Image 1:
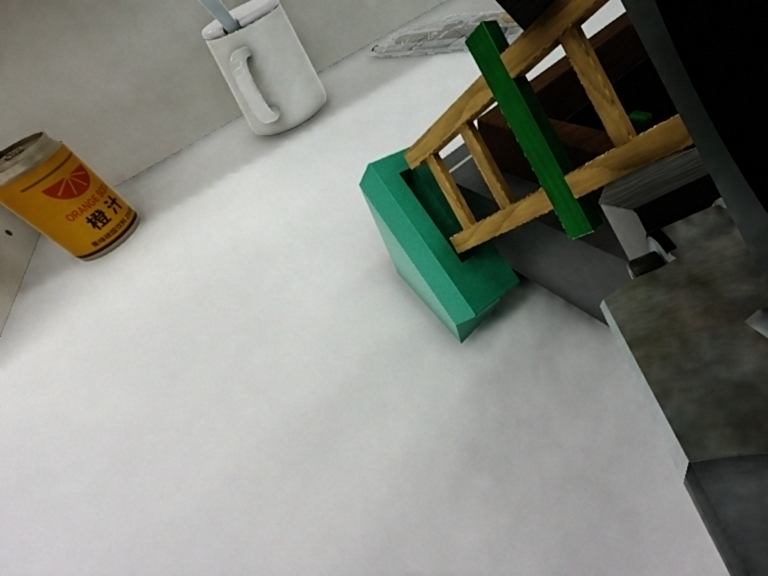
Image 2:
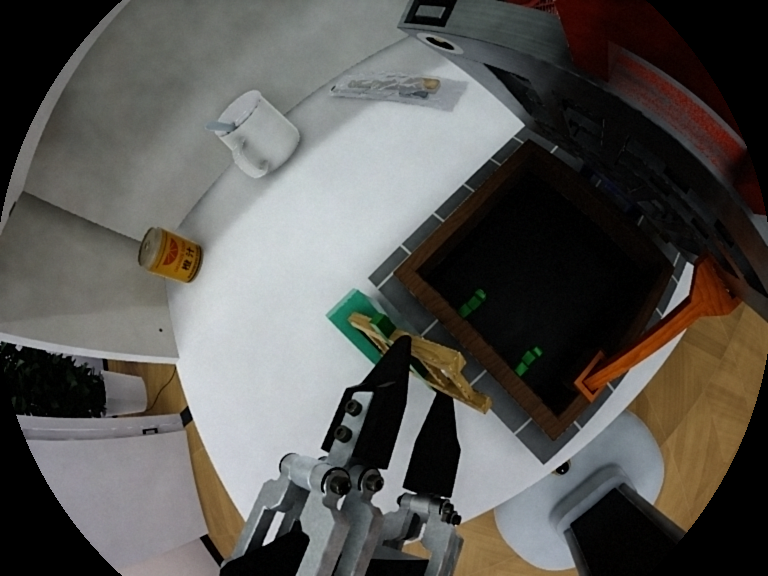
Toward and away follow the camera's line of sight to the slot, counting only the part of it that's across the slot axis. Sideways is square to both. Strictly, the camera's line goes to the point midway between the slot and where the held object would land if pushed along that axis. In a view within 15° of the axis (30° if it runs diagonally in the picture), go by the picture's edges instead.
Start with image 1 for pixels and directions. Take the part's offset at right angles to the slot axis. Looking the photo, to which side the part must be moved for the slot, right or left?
Right
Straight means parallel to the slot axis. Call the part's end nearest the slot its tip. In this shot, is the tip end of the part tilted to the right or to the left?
It's tilted to the left.
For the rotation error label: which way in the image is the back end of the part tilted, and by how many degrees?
Right, 10°
